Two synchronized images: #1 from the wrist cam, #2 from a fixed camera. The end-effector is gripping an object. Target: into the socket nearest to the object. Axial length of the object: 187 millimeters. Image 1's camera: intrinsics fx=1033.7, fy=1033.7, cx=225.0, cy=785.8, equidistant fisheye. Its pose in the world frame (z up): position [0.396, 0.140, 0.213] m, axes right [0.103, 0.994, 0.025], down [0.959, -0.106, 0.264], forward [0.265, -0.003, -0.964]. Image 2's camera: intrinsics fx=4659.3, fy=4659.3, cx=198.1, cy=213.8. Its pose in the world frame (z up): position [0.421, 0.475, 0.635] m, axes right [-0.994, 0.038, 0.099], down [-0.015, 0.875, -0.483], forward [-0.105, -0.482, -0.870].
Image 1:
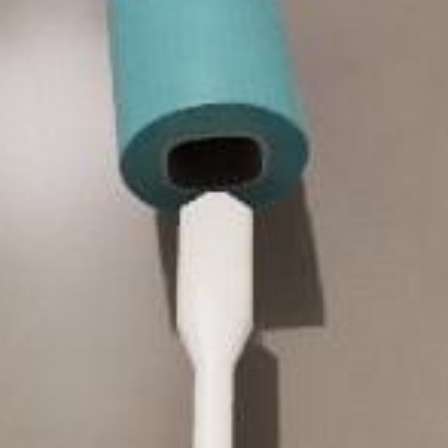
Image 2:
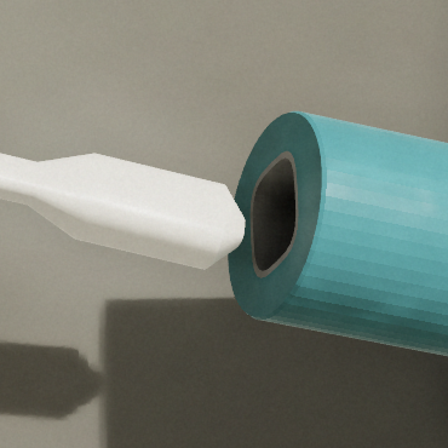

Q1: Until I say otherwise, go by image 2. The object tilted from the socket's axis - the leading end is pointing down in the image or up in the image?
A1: down

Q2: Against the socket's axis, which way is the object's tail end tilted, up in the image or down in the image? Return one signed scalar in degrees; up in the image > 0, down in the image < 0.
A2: 2

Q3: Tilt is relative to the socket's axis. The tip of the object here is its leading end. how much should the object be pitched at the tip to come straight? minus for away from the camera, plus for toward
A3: -9°

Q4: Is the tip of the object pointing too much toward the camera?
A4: Yes

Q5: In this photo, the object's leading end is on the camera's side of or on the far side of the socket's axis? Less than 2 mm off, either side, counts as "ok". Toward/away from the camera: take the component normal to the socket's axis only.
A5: far side

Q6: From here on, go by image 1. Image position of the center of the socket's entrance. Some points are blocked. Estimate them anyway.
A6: (214, 163)

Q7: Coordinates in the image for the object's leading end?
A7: (216, 197)

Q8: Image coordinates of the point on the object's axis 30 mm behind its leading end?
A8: (214, 357)

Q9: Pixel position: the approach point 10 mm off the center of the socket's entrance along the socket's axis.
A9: (221, 209)

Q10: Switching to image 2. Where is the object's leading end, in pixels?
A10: (240, 233)

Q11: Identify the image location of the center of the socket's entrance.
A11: (274, 214)

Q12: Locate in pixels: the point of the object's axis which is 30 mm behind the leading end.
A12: (45, 186)

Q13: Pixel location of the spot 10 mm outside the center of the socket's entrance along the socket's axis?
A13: (212, 202)

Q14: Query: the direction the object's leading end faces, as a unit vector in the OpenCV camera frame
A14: [0.94, 0.23, 0.24]

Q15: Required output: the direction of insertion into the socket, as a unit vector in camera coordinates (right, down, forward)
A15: [0.90, 0.18, 0.40]

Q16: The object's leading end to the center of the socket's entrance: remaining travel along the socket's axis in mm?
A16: 2 mm

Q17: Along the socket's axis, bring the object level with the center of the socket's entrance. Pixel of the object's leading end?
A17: (252, 235)

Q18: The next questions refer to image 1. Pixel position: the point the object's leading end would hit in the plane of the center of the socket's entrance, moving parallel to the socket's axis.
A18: (215, 188)
